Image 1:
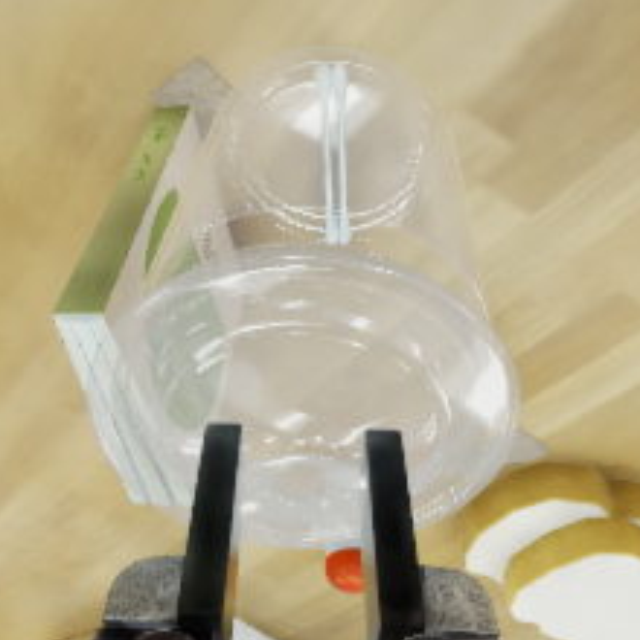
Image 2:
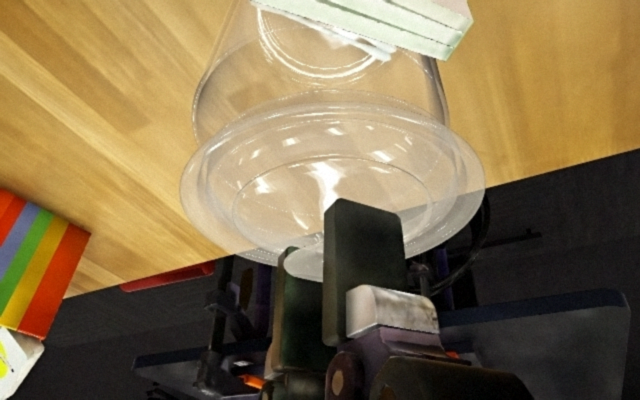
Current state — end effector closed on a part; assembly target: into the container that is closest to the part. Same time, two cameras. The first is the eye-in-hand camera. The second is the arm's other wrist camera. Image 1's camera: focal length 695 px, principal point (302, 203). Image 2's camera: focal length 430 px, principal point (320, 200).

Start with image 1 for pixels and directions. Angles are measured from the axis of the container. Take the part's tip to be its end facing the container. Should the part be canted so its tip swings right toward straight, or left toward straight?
Right
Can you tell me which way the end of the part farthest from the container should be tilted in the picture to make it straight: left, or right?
Left
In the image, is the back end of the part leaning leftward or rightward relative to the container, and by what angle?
Rightward, 3°
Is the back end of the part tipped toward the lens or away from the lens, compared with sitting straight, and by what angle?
Toward the lens, 6°
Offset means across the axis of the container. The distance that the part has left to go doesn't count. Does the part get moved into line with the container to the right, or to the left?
right
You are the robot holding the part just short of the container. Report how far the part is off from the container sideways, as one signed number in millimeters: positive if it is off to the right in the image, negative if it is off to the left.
-1.0 mm
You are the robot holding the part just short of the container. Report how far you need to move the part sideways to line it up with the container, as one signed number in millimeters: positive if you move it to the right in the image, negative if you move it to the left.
+1.0 mm
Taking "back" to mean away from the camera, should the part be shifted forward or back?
back
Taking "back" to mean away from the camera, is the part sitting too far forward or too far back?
too far forward
